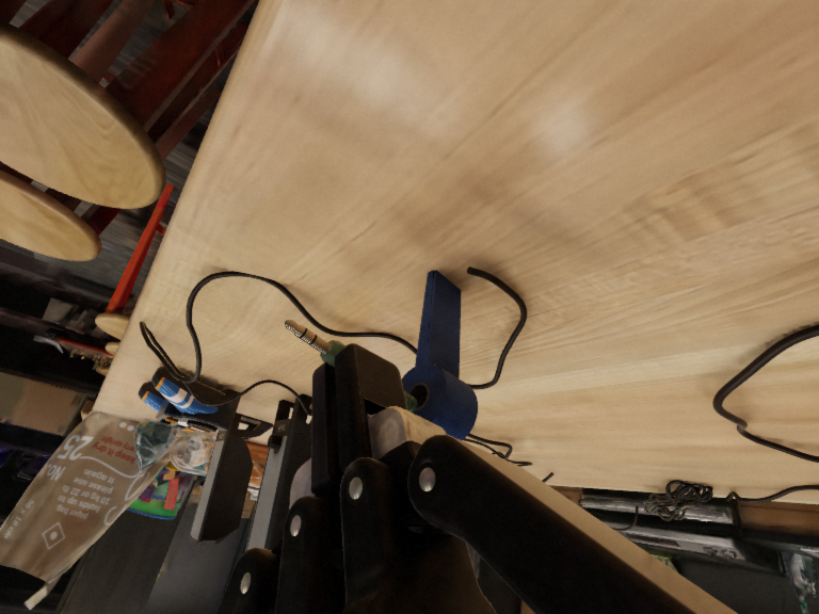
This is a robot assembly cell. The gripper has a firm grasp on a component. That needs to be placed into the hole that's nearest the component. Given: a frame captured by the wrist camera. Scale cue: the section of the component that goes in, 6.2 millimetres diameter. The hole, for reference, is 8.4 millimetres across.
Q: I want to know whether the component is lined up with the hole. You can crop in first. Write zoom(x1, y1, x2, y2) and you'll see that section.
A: zoom(360, 350, 470, 460)
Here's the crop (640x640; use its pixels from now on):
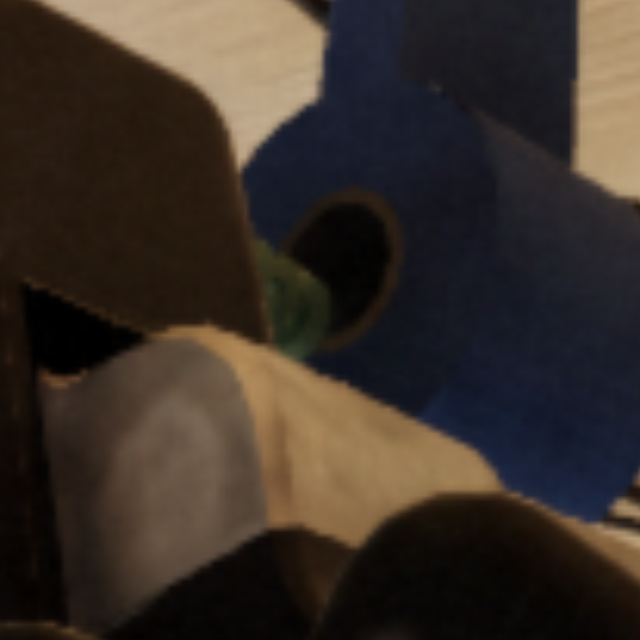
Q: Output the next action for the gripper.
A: Swing the component's rear end 6° toward the bottom of the picture and 8° toward the viewer, pivoting on its leading end. Move the component 3.9 mm toward the top of the picture and 1.7 mm away from the viewer. Then push it straight in.
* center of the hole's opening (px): (334, 269)
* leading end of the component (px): (296, 325)
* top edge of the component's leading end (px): (322, 282)
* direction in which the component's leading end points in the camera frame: [0.69, 0.57, 0.45]
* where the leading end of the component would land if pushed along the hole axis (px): (323, 338)
